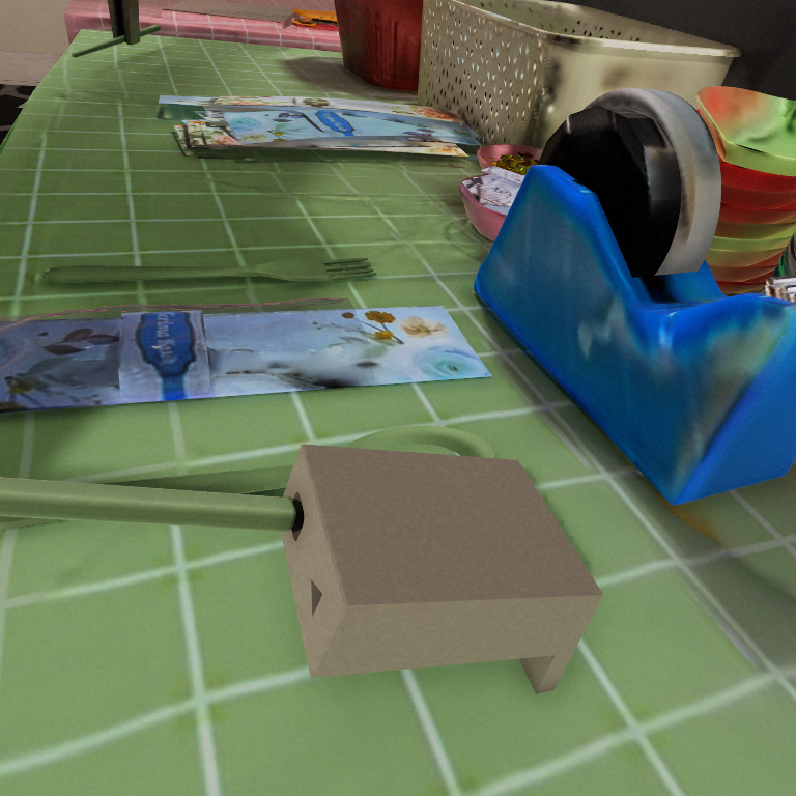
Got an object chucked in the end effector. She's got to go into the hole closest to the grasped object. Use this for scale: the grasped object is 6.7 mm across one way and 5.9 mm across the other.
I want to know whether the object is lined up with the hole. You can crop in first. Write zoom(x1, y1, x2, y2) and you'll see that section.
zoom(130, 380, 350, 600)
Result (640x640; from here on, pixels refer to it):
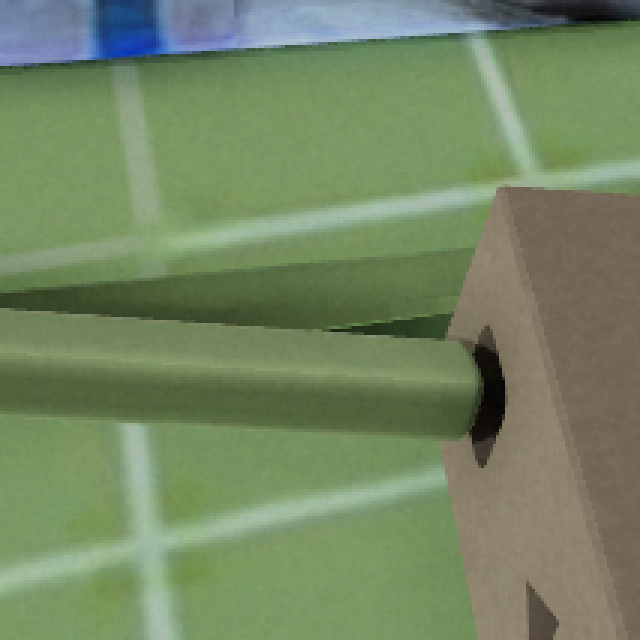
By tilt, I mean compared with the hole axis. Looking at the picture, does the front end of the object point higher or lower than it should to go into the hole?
lower
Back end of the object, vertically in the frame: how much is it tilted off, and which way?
2°, up
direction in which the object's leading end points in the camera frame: [0.87, 0.15, 0.47]
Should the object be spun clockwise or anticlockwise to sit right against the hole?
clockwise
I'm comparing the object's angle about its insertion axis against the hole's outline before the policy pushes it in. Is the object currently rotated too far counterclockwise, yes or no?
Yes.
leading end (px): [469, 391]
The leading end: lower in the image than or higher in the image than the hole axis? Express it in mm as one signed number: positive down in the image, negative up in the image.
-0.3
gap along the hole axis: 1.2 mm
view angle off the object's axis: 70°
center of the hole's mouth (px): [483, 396]
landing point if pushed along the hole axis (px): [484, 392]
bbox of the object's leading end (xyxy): [448, 334, 490, 450]
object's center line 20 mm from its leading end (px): [202, 374]
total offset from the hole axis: 0.3 mm
